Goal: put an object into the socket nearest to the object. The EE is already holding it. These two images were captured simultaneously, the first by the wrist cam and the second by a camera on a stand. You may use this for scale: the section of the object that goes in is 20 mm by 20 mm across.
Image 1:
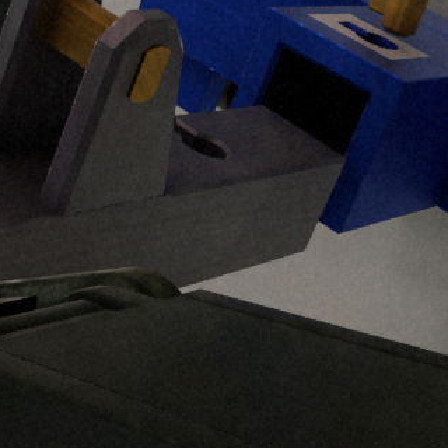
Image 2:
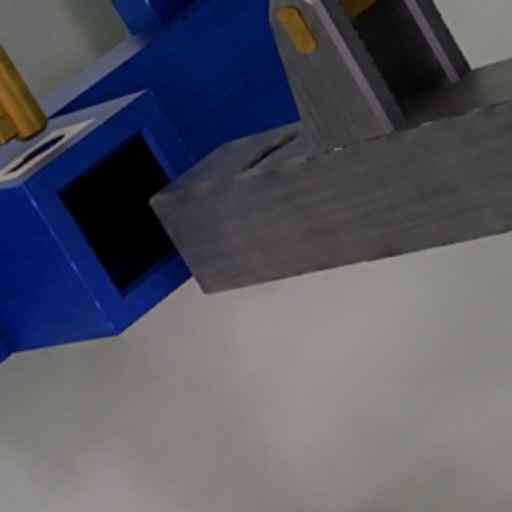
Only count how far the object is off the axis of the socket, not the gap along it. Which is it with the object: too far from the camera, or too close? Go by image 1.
Too close to the camera, 1 mm.
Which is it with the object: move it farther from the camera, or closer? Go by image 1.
Move it farther from the camera, 1 mm.
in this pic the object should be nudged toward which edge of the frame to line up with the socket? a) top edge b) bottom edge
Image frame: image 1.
a
